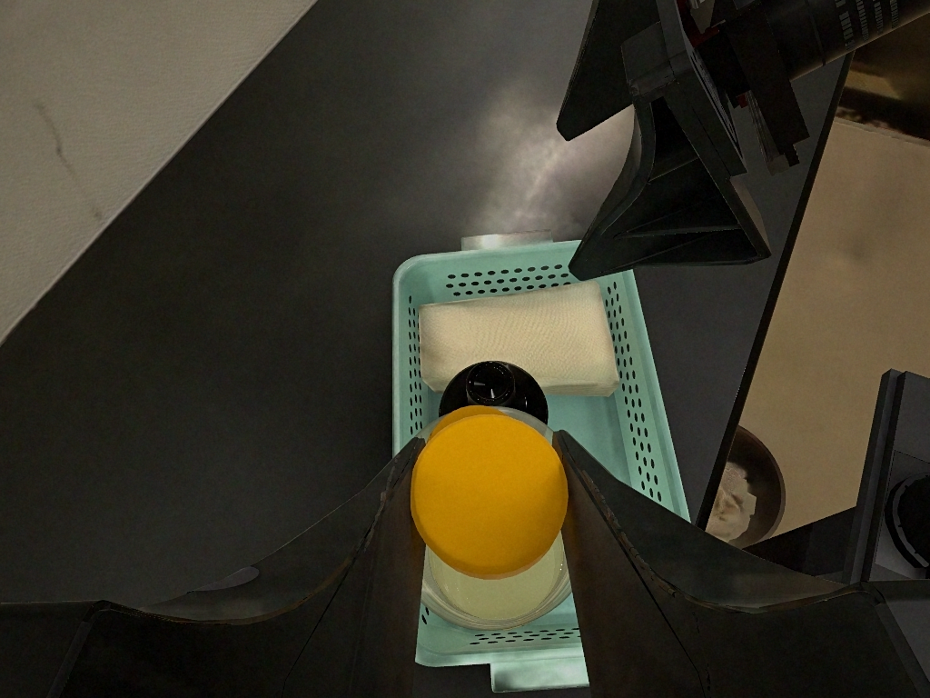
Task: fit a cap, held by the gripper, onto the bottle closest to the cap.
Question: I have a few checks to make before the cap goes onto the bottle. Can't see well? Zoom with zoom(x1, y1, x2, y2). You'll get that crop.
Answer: zoom(300, 298, 700, 698)
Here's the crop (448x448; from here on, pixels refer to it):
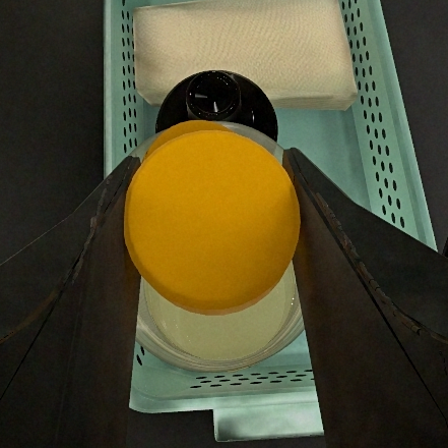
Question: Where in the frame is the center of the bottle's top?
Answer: (197, 172)
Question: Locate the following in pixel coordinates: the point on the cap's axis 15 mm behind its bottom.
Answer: (210, 213)
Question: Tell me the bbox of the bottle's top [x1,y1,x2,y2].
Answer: [141, 118, 254, 229]
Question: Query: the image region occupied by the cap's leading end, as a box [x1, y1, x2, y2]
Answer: [133, 151, 293, 315]
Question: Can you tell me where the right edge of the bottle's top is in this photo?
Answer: (254, 170)
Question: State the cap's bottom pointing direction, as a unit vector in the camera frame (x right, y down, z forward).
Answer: [0.07, 0.44, 0.90]
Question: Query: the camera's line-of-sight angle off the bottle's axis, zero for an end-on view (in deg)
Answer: 17 degrees
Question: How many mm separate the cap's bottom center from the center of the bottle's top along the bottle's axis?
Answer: 17.8 mm
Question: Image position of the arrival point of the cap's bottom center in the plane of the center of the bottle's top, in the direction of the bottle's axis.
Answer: (215, 244)
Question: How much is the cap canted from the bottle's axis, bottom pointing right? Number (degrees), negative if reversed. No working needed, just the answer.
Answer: 0
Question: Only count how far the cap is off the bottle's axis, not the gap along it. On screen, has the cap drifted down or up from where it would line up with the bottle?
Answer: Down
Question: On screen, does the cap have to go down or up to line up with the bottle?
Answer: Up
